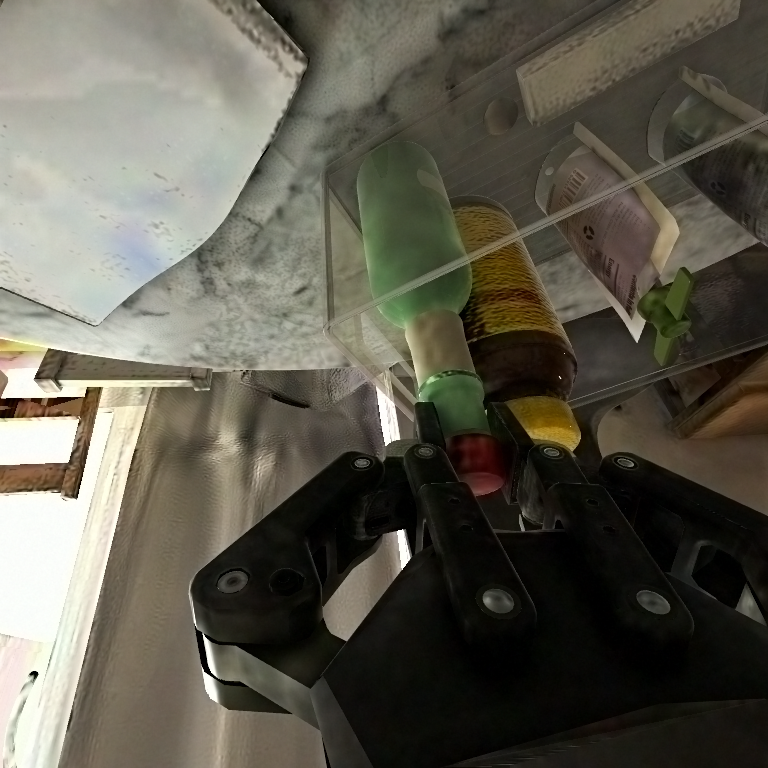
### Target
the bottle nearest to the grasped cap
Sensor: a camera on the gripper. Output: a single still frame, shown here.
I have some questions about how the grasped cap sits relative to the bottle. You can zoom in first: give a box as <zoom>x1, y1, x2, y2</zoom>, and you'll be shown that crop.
<zoom>420, 390, 530, 500</zoom>
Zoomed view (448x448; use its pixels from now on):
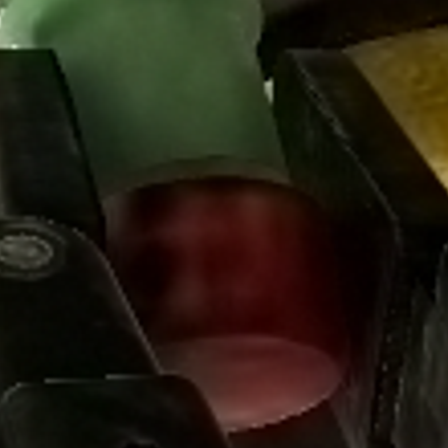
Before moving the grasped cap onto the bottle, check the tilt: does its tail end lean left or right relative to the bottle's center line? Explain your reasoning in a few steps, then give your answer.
Leading end at [187, 240]
10 mm back along its center line: [204, 349]
If it were straight, that would be at [215, 348]
The difference has a component of 10.9 px left
At about 12.2 px/mm, that's 10.9 / 12.2 = 0.9 mm
Its tail end leans asin(0.9 / 10) = 5° that way, so its leading end points right
So: Left
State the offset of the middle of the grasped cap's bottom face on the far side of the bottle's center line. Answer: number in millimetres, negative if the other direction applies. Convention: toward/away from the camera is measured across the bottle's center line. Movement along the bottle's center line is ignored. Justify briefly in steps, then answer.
Leading end at [187, 240], bottle at [175, 217]
Gap along the axis ≈ 5.7 mm
Pushed straight on, it lands at [173, 182]
Its miss has a component of 35.0 px toward the camera
Scale that way ≈ 5.02 px/mm
Offset = 35.0 / 5.02 = 7.0 mm
So: -7.0
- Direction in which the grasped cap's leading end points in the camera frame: [-0.03, -0.82, 0.58]
